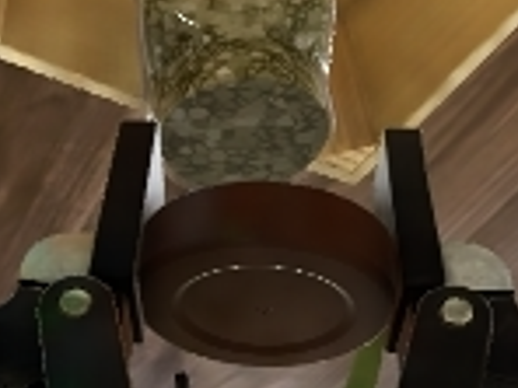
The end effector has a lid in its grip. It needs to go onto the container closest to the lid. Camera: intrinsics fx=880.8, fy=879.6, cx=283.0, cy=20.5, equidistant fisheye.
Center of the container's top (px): (245,143)
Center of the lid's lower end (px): (266,256)
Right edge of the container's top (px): (337,129)
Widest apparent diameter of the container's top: 186 px
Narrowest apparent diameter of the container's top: 121 px
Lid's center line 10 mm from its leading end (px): (264,305)
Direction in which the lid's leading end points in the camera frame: [0.03, -0.66, 0.75]
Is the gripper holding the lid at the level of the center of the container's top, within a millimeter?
No
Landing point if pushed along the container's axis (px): (248,136)
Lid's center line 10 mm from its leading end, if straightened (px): (274,304)
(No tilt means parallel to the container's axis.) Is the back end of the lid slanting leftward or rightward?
It slants leftward.
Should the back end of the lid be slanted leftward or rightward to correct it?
It should be slanted rightward.
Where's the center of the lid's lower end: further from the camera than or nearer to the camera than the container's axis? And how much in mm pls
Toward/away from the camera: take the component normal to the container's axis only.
1.8 mm nearer
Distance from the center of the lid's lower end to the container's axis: 2.0 mm
